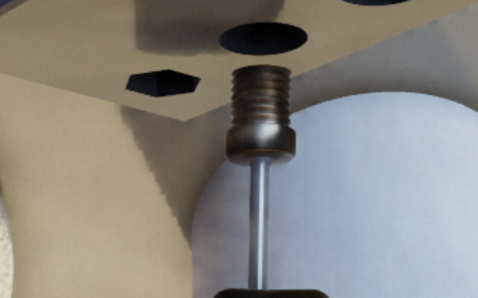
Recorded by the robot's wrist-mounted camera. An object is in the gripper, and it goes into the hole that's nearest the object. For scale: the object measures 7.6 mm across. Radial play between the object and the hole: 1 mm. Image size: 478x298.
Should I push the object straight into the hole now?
Not yet. Swing the object's rear end 3 degrees closer to the camera, pivoting on its leading end. Then slide it straight in.
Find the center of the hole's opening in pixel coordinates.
(262, 39)
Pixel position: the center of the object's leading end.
(261, 74)
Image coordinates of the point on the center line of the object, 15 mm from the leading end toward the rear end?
(259, 208)
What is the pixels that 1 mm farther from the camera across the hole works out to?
3.5
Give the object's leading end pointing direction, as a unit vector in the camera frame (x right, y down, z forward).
[0.04, -0.99, 0.11]
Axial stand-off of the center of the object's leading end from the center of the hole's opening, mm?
4.0 mm
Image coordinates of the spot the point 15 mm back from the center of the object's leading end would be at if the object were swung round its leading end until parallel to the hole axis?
(260, 206)
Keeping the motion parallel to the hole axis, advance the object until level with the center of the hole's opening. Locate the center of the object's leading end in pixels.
(261, 39)
